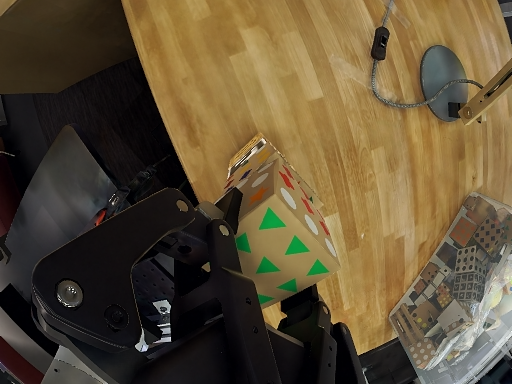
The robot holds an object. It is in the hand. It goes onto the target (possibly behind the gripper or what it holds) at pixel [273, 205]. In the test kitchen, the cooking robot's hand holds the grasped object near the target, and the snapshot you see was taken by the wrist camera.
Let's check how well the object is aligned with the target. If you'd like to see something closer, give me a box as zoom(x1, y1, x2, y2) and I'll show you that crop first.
zoom(180, 110, 370, 300)
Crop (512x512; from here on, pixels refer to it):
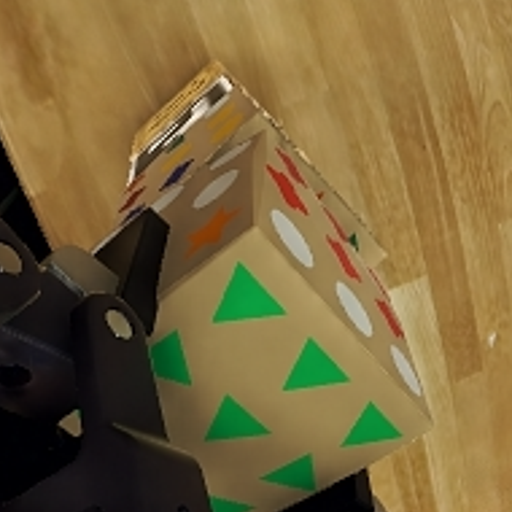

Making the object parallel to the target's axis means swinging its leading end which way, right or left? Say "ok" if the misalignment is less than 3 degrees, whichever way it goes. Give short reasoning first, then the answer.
Leading end at (239, 270)
50 mm back along its center line: (236, 400)
If it were straight, that would be at (268, 376)
The difference has a component of 37.9 px left
At about 5.26 px/mm, that's 37.9 / 5.26 = 7.2 mm
Its tail end leans asin(7.2 / 50) = 8° that way, so its leading end points right
So: left

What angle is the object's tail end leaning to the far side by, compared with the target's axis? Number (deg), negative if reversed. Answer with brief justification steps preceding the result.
If it were straight, the object would be seen about 25° from end-on
It's seen about 30° from end-on
Its tail end leans 30 - 25 = 5° to the far side, so its leading end points to the near side
So: 5

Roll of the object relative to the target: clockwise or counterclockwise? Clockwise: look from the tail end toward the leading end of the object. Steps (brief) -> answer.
Across its leading end, its midline runs from (157, 321) to (329, 212)
Matched to the target, that would run from (163, 328) to (323, 204)
So it's rolled about 5° clockwise
So: clockwise

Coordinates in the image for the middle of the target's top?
(251, 256)

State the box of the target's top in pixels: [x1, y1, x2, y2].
[102, 108, 391, 380]

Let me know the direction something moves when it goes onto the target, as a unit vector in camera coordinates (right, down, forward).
[-0.06, -0.33, 0.94]

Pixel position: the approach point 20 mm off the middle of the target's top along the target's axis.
(262, 288)

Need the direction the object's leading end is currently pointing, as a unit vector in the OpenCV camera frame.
[0.06, -0.43, 0.90]

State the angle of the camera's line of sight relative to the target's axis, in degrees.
24

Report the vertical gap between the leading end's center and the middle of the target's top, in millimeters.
7.6

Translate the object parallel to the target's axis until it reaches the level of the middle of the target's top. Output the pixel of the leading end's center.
(235, 259)
